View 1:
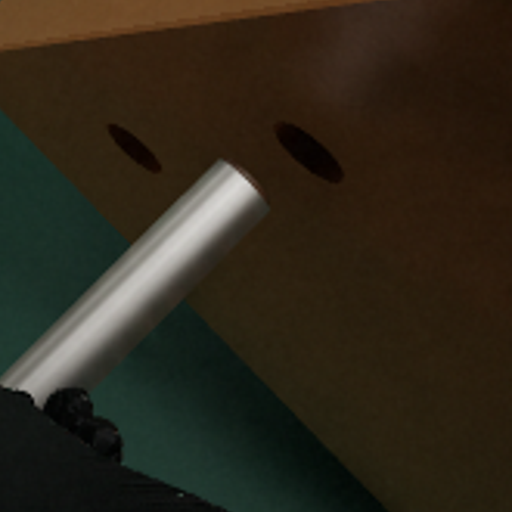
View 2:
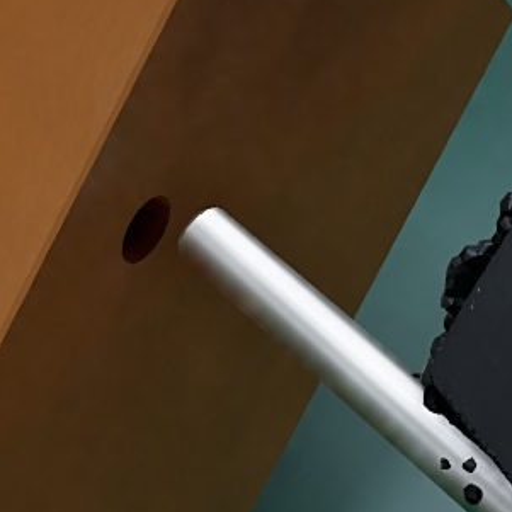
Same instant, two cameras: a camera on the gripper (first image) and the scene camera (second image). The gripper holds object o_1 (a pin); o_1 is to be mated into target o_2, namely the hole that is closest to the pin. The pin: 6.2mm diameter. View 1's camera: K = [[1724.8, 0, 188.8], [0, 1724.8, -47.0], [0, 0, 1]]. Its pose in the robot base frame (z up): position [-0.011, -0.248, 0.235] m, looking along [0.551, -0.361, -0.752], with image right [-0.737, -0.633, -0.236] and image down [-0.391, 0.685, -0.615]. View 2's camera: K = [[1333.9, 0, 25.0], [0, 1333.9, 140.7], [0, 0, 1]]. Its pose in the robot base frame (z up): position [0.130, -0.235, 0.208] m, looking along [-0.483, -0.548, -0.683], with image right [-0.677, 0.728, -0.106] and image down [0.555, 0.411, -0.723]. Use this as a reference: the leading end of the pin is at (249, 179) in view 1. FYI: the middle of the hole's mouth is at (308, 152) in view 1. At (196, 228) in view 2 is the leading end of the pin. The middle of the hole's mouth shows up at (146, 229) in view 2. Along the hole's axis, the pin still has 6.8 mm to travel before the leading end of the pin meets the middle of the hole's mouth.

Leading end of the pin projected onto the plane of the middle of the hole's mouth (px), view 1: (297, 123)
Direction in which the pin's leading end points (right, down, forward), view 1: [0.71, -0.68, 0.19]
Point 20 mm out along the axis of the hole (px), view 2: (308, 323)
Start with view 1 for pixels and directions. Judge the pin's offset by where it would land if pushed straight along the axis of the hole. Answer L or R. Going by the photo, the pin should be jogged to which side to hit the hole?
R
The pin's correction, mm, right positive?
2.4 mm
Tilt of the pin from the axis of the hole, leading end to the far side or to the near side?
Near side
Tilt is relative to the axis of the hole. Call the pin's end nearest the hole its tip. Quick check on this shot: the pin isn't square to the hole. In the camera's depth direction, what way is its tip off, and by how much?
Toward the camera, 9.8°
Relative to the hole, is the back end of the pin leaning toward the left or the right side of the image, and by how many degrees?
Toward the left side, 4.6 degrees
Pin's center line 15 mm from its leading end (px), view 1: (125, 304)
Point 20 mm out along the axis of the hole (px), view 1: (166, 322)
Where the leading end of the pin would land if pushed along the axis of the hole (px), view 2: (143, 198)
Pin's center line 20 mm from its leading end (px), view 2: (349, 361)
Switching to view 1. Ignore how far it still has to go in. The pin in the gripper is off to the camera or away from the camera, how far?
To the camera, 4.1 mm.
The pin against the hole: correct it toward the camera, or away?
away
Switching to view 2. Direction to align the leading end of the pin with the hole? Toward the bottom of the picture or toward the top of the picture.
Down
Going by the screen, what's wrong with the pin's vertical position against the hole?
It's high
